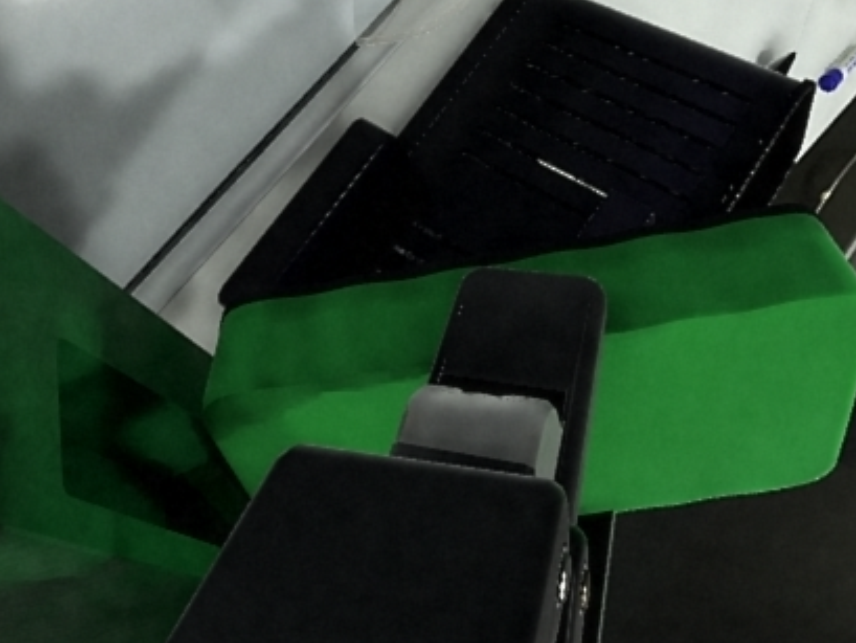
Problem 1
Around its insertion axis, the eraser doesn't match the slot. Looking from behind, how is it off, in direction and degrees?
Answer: Clockwise by 15°

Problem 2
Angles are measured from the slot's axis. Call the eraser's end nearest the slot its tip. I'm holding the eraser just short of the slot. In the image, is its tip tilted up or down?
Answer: Up

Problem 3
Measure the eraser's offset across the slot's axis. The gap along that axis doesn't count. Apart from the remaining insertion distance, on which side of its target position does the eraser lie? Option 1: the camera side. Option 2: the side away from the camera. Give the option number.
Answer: 2

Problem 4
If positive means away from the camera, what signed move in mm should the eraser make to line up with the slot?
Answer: -19 mm

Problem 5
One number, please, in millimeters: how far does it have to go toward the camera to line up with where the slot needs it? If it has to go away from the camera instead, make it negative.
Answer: +19 mm
